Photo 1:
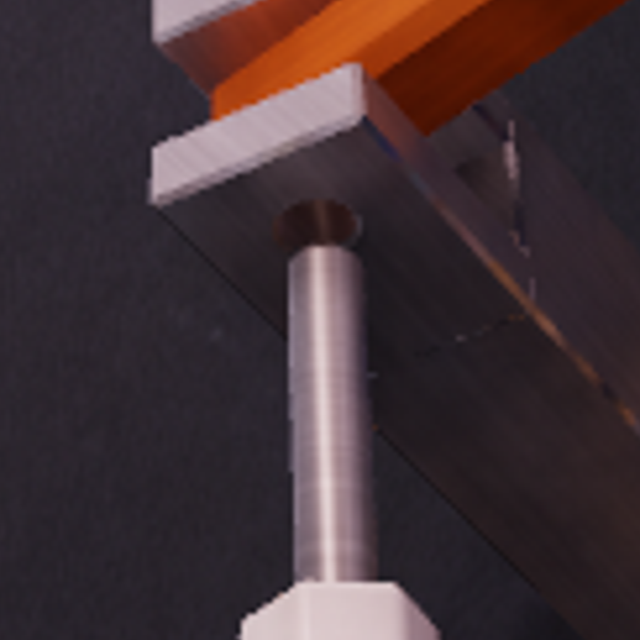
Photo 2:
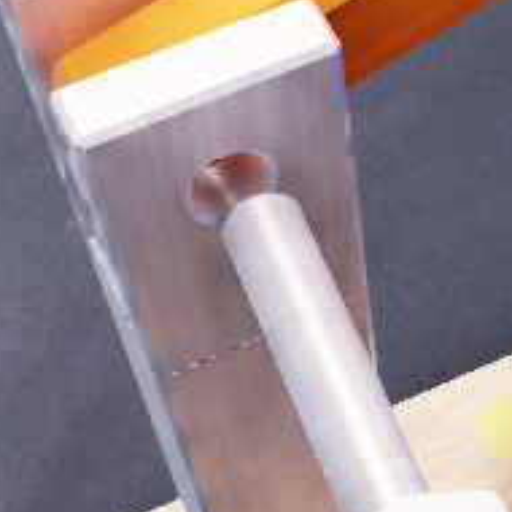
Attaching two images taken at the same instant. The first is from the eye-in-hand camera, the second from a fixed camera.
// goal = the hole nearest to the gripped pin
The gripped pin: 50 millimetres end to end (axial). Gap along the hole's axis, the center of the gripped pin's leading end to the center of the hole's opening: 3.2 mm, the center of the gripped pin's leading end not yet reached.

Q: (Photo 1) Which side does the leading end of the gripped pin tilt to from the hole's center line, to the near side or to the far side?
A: near side

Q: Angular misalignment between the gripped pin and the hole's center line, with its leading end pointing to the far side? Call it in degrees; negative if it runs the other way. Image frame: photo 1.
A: -5

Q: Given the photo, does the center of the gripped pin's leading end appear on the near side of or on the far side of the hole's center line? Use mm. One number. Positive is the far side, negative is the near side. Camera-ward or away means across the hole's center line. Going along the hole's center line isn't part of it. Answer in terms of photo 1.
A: -1

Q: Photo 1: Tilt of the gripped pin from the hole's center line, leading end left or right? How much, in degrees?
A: right, 1°
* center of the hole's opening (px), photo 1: (316, 227)
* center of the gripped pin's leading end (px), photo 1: (324, 257)
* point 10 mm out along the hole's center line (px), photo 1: (322, 337)
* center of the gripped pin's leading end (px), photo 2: (256, 212)
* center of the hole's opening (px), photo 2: (231, 187)
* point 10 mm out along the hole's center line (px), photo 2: (284, 284)
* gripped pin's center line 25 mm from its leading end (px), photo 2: (384, 499)
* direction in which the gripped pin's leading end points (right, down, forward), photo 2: [-0.38, -0.83, 0.40]
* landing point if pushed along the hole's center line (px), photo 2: (240, 181)
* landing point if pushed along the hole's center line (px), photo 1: (323, 223)

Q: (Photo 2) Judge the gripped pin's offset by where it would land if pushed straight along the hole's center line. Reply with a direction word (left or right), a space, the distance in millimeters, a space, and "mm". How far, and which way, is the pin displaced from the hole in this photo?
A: right 1 mm
